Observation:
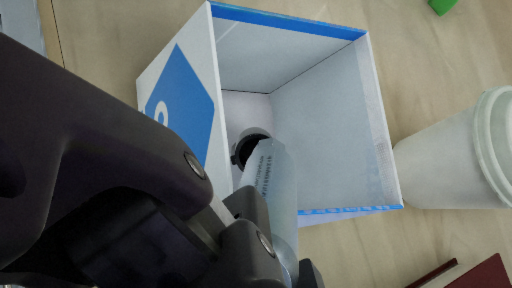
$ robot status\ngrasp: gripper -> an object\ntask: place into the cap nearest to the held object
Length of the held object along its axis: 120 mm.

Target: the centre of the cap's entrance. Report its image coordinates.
(256, 155)

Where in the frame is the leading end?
(270, 154)

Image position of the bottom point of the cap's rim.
(256, 172)

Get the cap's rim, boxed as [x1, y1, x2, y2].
[239, 137, 274, 172]

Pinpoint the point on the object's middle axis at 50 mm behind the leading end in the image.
(264, 189)

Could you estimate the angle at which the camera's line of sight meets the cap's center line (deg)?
10°

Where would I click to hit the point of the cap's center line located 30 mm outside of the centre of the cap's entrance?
(258, 167)

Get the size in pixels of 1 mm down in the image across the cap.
2.0

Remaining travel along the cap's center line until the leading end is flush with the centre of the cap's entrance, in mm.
Can't tell exactly when looking along the axis: roughly 8 to 34 mm. A side view would settle it.

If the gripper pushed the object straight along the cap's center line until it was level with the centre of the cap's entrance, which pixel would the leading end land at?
(267, 147)

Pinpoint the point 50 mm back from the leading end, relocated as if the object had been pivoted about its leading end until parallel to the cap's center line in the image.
(278, 178)

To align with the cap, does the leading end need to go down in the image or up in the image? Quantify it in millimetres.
Down, 4.1 mm

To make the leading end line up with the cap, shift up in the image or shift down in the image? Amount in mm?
Down, 4.1 mm

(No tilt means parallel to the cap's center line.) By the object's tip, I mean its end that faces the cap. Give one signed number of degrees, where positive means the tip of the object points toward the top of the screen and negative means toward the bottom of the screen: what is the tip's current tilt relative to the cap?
5

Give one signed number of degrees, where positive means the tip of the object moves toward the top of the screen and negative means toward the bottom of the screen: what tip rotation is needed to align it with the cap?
-5

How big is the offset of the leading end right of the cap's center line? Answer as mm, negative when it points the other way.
5.6

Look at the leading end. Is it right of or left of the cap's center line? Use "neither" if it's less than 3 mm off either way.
Right

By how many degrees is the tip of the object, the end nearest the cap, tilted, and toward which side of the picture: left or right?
6° to the right
